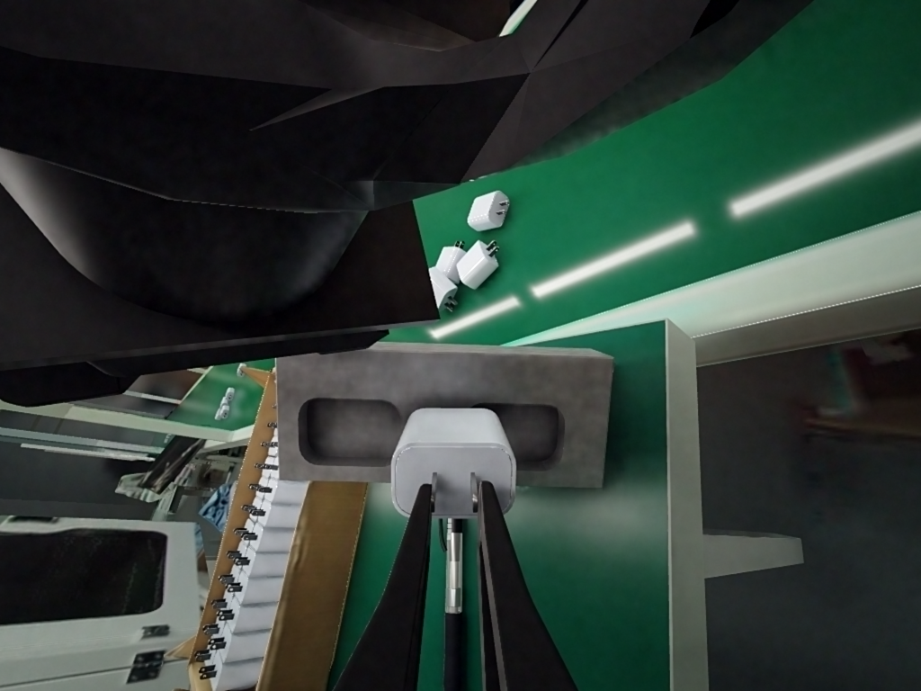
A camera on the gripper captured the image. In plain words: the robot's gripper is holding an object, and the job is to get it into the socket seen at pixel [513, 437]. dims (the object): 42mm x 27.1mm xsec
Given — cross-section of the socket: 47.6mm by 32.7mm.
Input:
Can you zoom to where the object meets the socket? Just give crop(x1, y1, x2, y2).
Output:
crop(240, 260, 650, 670)
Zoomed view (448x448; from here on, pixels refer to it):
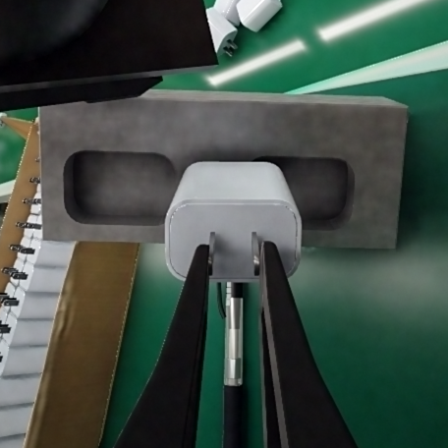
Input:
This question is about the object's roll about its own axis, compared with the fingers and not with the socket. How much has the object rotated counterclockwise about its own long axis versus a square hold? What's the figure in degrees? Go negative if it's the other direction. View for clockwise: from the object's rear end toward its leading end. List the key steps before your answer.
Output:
Across its leading end, its midline runs from [182, 193] to [284, 193]
Square in the fingers, that would run from [182, 191] to [283, 194]
So it's rolled about 2° counterclockwise
=> 2
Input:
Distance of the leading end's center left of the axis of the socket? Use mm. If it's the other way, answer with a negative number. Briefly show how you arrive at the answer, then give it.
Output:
Leading end at [233, 193], socket at [298, 193]
Gap along the axis ≈ 5.6 mm
Pushed straight in, it lands at [233, 188]
Its miss has a component of 62.9 px left
Scale that way ≈ 2.33 px/mm
Offset = 62.9 / 2.33 = 27.0 mm
=> 27.0
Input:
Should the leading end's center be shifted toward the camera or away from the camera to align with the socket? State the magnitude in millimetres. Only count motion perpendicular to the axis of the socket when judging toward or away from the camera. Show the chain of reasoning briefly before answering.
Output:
Leading end at [233, 193], socket at [298, 193]
Gap along the axis ≈ 5.6 mm
Pushed straight in, it lands at [233, 188]
Its miss has a component of 18.6 px toward the camera
Scale that way ≈ 2.24 px/mm
Offset = 18.6 / 2.24 = 8.3 mm
=> 8.3 mm away
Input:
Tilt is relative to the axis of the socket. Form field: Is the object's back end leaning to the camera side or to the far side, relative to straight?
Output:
The back end leans 2° to the camera side.
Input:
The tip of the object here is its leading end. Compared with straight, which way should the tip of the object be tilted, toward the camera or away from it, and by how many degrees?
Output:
Toward the camera, 2°
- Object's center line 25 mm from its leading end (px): [233, 218]
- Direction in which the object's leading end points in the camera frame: [-0.02, -0.10, 1.00]
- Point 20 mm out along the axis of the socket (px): [307, 213]
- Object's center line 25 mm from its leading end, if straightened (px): [233, 220]
